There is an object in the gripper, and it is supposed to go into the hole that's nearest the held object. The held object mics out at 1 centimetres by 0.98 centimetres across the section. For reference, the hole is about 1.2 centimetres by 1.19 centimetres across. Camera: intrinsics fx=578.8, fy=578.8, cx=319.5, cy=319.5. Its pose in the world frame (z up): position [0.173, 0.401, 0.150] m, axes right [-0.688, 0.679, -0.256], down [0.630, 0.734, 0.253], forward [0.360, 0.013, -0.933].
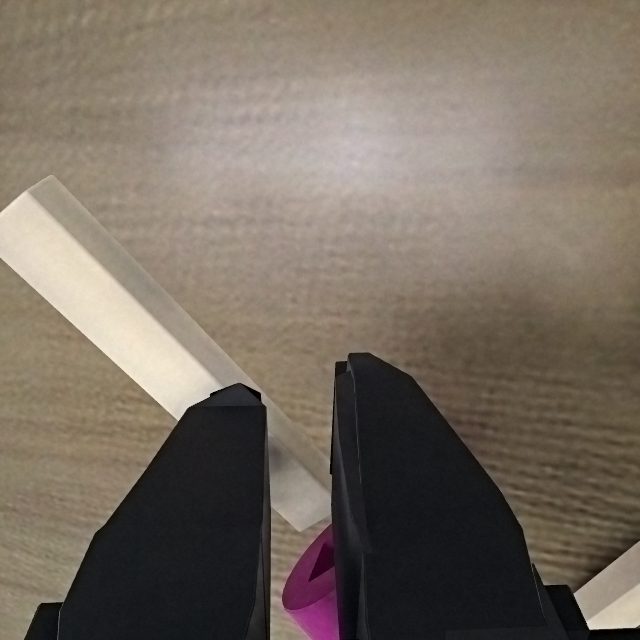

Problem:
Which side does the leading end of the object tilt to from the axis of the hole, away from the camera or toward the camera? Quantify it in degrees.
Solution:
Away, 21°

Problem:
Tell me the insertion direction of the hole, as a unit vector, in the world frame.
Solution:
[0.03, 1.00, 0.00]

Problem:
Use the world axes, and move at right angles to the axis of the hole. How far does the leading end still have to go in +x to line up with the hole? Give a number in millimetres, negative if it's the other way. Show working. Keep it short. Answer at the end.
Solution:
Move right ≈ -2.9 mm, along [-0.83, 0.03, -0.55]
Move away from the camera ≈ -0.2 mm, along [0.55, -0.02, -0.83]
x: -2.9 × -0.83 + -0.2 × 0.55 = 2.3 mm
Answer: 2.3

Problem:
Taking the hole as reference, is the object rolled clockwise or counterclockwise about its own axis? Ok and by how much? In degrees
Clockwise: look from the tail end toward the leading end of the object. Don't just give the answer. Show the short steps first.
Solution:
Across its leading end, its midline runs from (299, 513) to (342, 487)
Matched to the hole, that would run from (299, 511) to (342, 489)
So it's rolled about 6° counterclockwise
Answer: Counterclockwise, 6°

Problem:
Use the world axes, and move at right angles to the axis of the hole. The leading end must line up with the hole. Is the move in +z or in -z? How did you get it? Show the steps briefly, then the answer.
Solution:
Move right ≈ -2.9 mm, along [-0.83, 0.03, -0.55]
Move away from the camera ≈ -0.2 mm, along [0.55, -0.02, -0.83]
z: -2.9 × -0.55 + -0.2 × -0.83 = 1.8 mm
Answer: +z

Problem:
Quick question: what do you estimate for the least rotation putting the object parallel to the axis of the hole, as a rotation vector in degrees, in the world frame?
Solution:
[20, -1, 9]

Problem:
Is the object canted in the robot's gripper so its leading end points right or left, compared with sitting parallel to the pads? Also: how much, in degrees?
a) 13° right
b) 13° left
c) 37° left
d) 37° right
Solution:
d
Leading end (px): (320, 500)
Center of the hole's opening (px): (339, 546)
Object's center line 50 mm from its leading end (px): (120, 305)
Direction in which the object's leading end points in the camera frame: [0.59, 0.70, 0.39]
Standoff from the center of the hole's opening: 8.4 mm
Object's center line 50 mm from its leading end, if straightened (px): (138, 293)
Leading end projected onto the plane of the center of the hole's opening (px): (350, 534)
